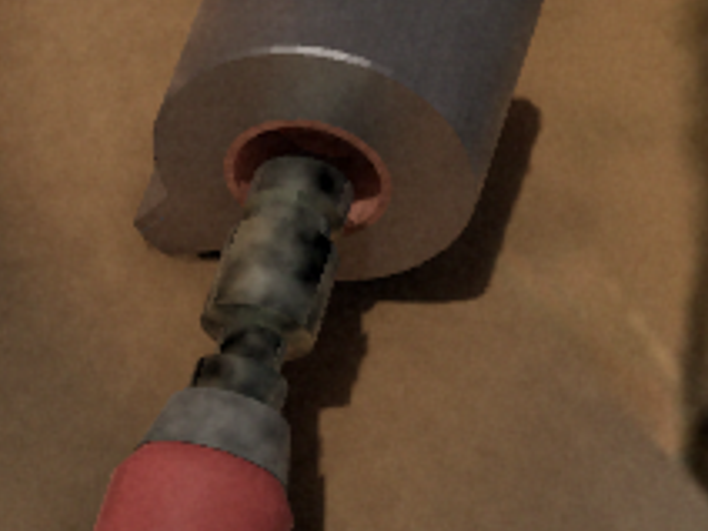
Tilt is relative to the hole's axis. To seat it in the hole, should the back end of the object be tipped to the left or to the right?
left

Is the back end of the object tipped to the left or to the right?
right

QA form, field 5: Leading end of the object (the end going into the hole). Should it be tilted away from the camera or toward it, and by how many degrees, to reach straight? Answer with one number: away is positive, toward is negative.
3.9°

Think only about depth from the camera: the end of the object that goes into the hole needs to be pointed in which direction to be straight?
Away from the camera

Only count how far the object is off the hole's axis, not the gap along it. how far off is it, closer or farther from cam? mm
closer, 2 mm

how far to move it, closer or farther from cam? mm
farther, 2 mm

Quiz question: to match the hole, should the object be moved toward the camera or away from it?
Away from it
